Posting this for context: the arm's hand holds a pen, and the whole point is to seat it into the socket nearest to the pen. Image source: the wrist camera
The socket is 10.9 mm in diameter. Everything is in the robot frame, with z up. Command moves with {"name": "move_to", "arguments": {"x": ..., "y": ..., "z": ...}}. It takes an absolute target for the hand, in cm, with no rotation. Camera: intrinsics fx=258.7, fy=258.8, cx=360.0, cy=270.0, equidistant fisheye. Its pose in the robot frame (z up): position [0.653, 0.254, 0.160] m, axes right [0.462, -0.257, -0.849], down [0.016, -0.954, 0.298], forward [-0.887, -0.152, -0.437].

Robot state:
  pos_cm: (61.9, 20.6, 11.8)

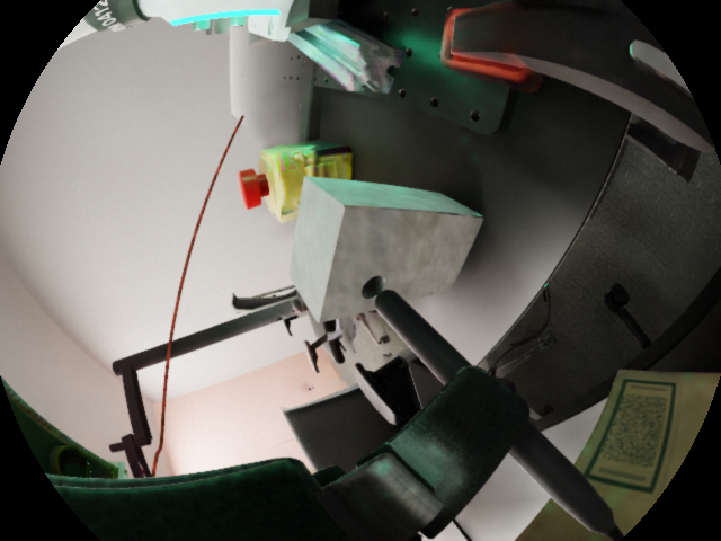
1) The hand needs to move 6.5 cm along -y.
{"name": "move_to", "arguments": {"x": 61.9, "y": 14.1, "z": 11.8}}
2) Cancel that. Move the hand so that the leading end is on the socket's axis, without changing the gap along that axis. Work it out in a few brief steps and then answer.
Now at (61.9, 20.6, 11.8)
Move by (-0.2, -0.3, -0.3)
x: 61.9 - 0.2 = 61.7
y: 20.6 - 0.3 = 20.3
z: 11.8 - 0.3 = 11.5
=> {"name": "move_to", "arguments": {"x": 61.7, "y": 20.3, "z": 11.5}}
